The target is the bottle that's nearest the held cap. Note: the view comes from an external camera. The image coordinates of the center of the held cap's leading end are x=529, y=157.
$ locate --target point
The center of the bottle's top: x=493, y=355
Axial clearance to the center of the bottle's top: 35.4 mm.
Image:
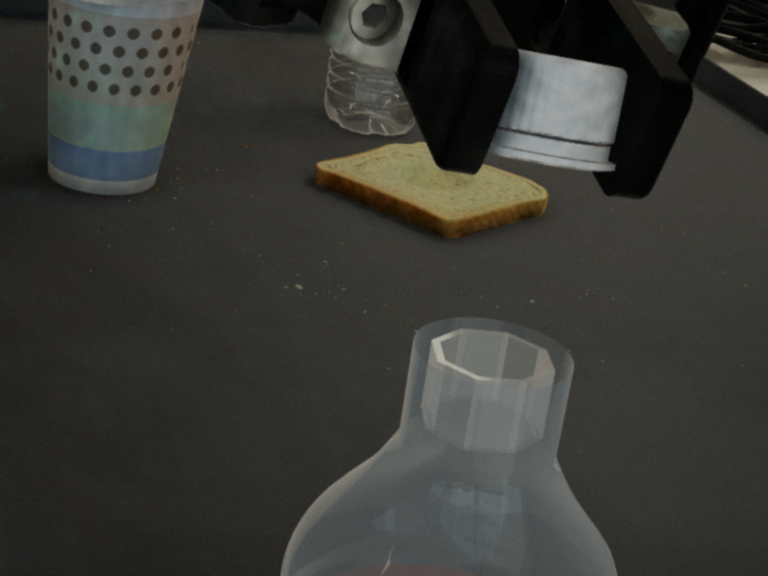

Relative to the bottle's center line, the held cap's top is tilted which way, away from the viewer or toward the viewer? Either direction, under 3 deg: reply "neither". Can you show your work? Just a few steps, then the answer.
Leading end at x=529, y=157
10 mm back along its center line: x=541, y=95
If it were straight, that would be at x=540, y=97
The difference has a component of 3.9 px away from the viewer
At about 1.65 px/mm, that's 3.9 / 1.65 = 2.4 mm
Its top leans asin(2.4 / 10) = 14° that way, so its leading end points toward the viewer
=> away
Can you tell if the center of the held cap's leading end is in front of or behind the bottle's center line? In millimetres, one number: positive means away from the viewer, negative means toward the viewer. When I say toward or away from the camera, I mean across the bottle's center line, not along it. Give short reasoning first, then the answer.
Leading end at x=529, y=157, bottle at x=493, y=355
Gap along the axis ≈ 35.4 mm
Pushed straight on, it lands at x=493, y=355
Its miss has a component of 0.3 px toward the viewer
Scale that way ≈ 2.43 px/mm
Offset = 0.3 / 2.43 = 0.1 mm
=> -0.1
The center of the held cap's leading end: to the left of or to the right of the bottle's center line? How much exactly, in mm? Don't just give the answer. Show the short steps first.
Leading end at x=529, y=157, bottle at x=493, y=355
Gap along the axis ≈ 35.4 mm
Pushed straight on, it lands at x=493, y=355
Its miss has a component of 0.9 px to the right
Scale that way ≈ 5.95 px/mm
Offset = 0.9 / 5.95 = 0.2 mm
=> right, 0.2 mm
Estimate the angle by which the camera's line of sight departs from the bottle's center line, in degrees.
66 deg
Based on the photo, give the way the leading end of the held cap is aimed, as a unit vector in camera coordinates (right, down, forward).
[-0.18, 0.97, 0.16]
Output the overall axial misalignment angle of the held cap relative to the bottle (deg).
14 deg
